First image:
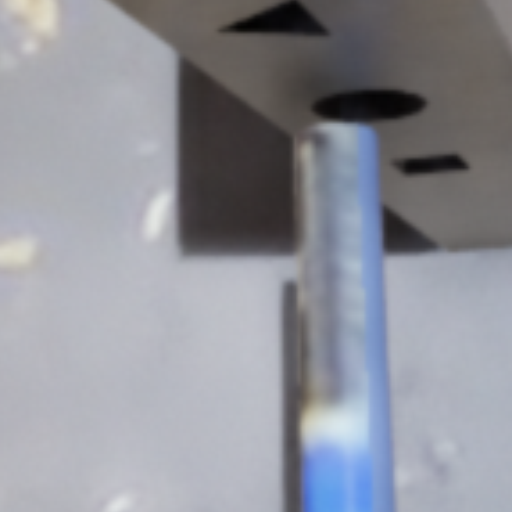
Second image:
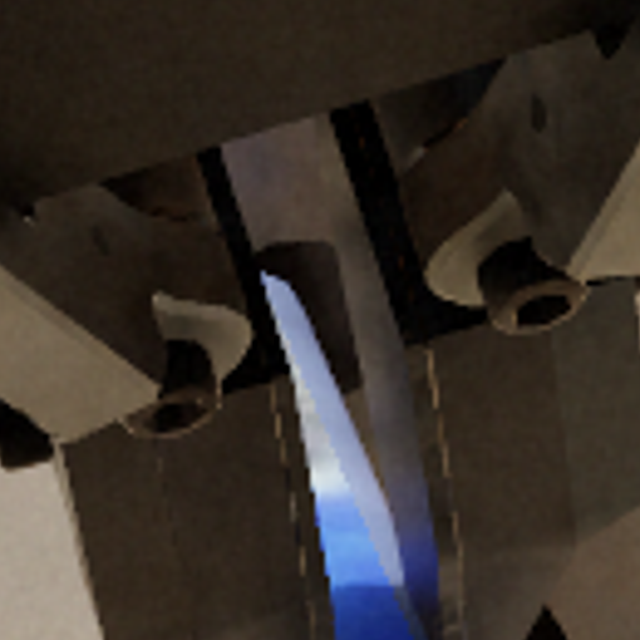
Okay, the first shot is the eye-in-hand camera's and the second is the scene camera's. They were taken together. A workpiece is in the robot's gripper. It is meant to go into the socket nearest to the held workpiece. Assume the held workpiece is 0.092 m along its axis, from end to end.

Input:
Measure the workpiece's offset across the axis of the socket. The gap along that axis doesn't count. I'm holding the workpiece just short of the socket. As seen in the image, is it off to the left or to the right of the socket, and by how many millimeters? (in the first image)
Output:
To the left, 3.5 mm
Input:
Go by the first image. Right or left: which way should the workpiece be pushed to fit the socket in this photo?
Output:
It should be pushed to the right.
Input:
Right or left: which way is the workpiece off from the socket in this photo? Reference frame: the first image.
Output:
It's off to the left.
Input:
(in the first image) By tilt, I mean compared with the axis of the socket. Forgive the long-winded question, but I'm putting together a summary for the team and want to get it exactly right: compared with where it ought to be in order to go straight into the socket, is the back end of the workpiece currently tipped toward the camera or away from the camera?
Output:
Toward
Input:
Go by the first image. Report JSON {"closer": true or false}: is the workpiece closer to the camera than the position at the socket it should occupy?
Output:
{"closer": true}
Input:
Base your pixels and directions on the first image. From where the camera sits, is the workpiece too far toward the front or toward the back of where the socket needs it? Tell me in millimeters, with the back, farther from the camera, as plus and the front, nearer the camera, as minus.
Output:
-3.2 mm
